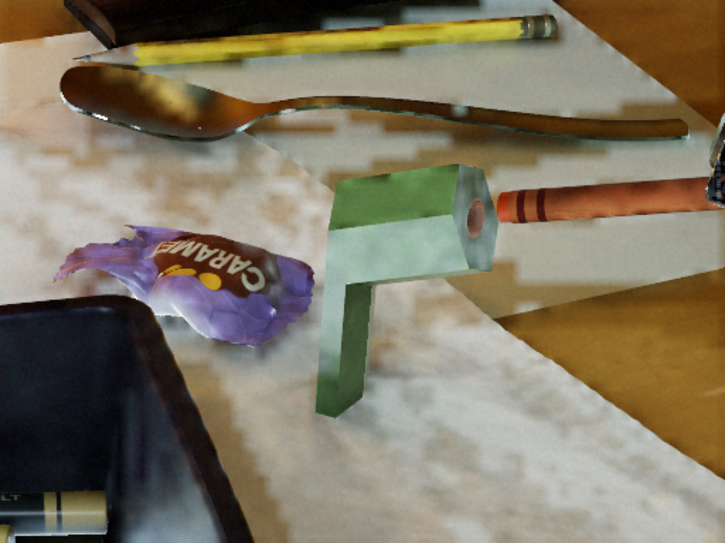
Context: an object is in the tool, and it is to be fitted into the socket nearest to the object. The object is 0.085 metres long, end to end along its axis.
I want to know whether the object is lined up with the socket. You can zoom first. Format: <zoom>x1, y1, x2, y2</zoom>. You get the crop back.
<zoom>420, 40, 690, 310</zoom>
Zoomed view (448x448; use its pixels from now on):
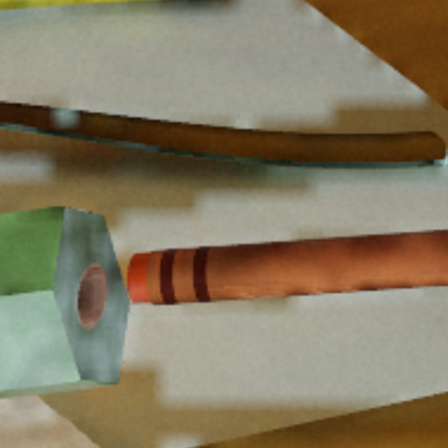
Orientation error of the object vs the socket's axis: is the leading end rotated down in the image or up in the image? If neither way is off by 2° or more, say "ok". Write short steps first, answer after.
Leading end at (132, 279)
30 mm back along its center line: (333, 264)
If it were straight, that would be at (323, 253)
The difference has a component of 12.3 px down in the image
At about 6.84 px/mm, that's 12.3 / 6.84 = 1.8 mm
Its back end leans asin(1.8 / 30) = 3° that way, so its leading end points up in the image
=> Up
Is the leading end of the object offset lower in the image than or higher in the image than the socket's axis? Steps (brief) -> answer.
Leading end at (132, 279), socket at (92, 296)
Gap along the axis ≈ 6.6 mm
Pushed straight in, it lands at (91, 284)
Its miss has a component of 11.3 px up in the image
Scale that way ≈ 6.66 px/mm
Offset = 11.3 / 6.66 = 1.7 mm
=> Higher
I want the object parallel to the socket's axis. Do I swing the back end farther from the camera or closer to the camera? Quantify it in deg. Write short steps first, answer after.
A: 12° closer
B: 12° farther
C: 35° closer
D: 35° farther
If it were straight, the object would be seen about 68° from end-on
It's seen about 80° from end-on
Its back end leans 80 - 68 = 12° farther from the camera, so its leading end points closer to the camera
=> A
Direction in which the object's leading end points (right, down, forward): [-0.97, 0.06, 0.24]
